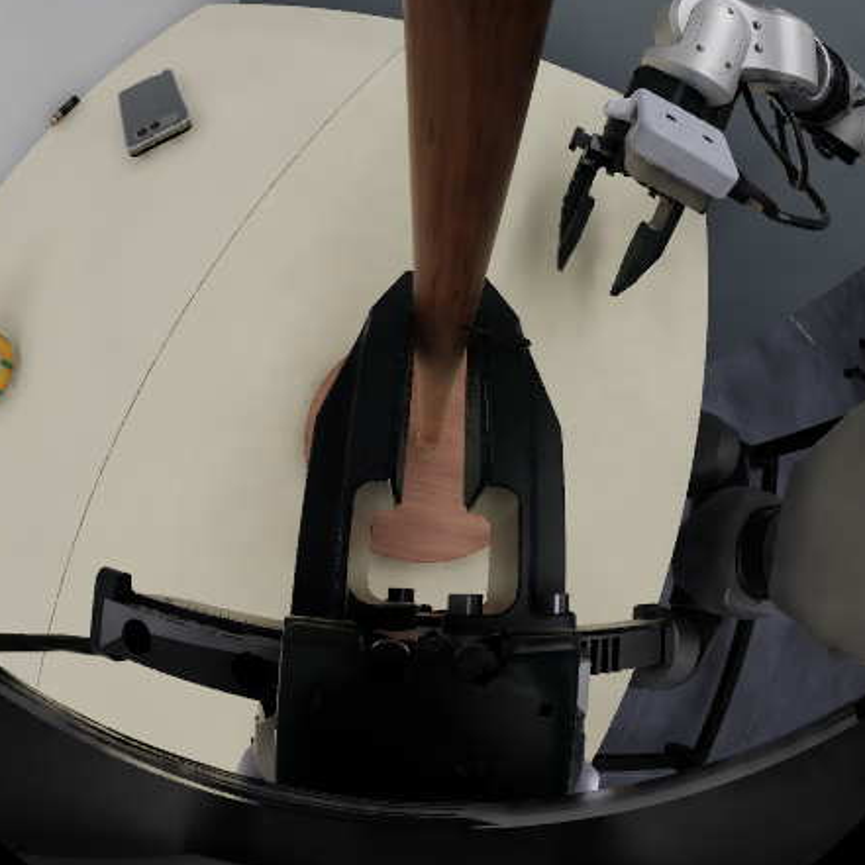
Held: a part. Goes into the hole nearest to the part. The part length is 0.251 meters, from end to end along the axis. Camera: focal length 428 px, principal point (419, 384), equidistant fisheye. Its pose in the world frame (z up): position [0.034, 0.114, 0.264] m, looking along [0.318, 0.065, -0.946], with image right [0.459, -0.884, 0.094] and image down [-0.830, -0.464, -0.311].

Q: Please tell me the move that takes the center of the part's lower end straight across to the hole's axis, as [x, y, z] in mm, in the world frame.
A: [0.1, 0.0, 0.0]

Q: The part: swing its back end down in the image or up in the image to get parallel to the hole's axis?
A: Up

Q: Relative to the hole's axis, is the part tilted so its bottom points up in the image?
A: Yes

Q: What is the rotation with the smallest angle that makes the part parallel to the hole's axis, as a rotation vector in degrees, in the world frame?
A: [4, 5, 0]
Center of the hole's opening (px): (426, 440)
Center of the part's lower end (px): (430, 433)
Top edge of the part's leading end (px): (430, 422)
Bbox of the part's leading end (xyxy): [419, 422, 441, 444]
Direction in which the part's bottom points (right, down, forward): [0.01, 0.26, 0.96]

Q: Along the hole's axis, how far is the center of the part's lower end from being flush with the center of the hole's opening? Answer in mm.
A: Unclear from nearly end-on: roughly 0 to 27 mm. A side view would settle it.
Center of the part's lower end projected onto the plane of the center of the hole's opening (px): (426, 440)
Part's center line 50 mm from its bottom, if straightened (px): (444, 410)
